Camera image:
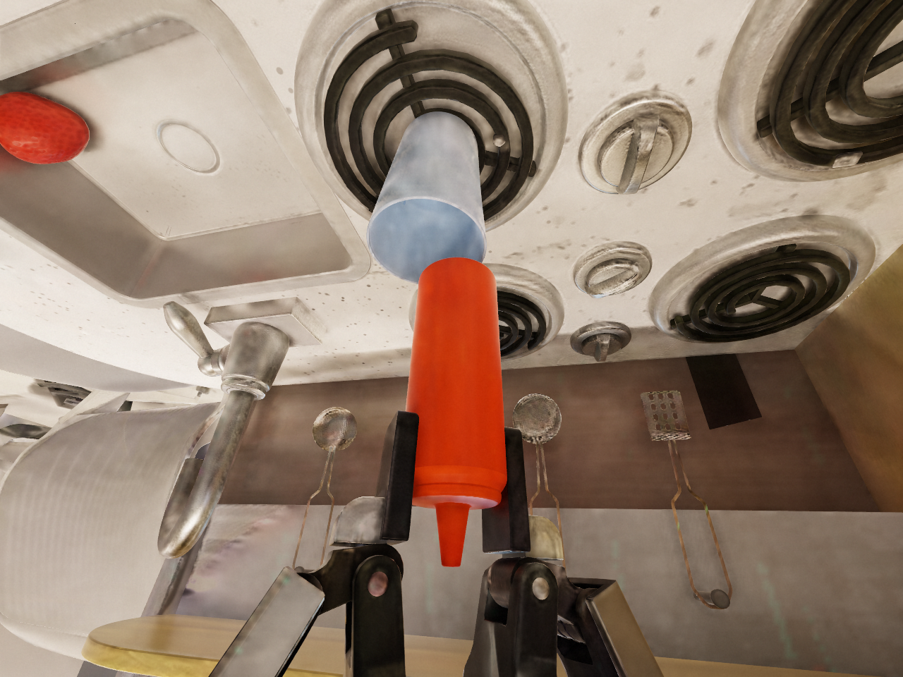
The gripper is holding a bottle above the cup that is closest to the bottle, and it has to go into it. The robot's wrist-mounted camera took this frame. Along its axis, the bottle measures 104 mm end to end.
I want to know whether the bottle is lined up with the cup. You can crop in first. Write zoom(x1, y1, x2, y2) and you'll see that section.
zoom(200, 80, 700, 580)
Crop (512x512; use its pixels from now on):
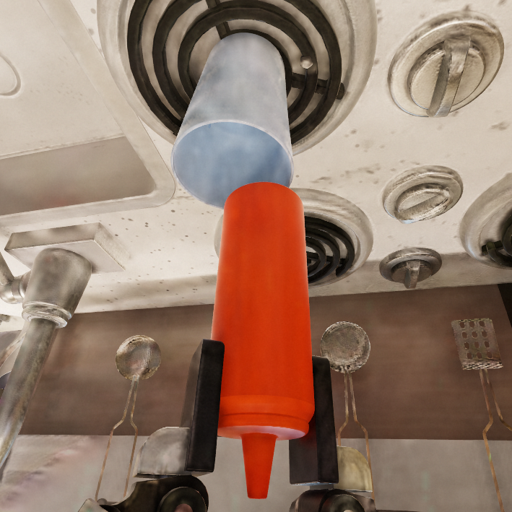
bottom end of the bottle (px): (263, 208)
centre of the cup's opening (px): (232, 171)
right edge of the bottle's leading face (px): (302, 211)
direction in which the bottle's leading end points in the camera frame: [0.03, -0.84, 0.54]
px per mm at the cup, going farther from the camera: 1.9
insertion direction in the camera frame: [0.04, -0.85, 0.53]
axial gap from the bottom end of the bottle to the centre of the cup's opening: 5 mm
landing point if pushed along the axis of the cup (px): (264, 199)
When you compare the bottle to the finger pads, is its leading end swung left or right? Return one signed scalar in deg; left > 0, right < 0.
+1
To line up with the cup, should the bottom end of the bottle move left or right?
left
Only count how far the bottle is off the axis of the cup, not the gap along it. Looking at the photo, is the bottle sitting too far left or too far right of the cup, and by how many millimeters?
Too far right, 14 mm
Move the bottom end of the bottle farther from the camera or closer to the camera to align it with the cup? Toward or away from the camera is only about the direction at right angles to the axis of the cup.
closer
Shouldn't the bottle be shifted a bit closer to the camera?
Yes
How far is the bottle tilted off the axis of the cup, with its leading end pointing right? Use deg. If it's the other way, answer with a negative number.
-1
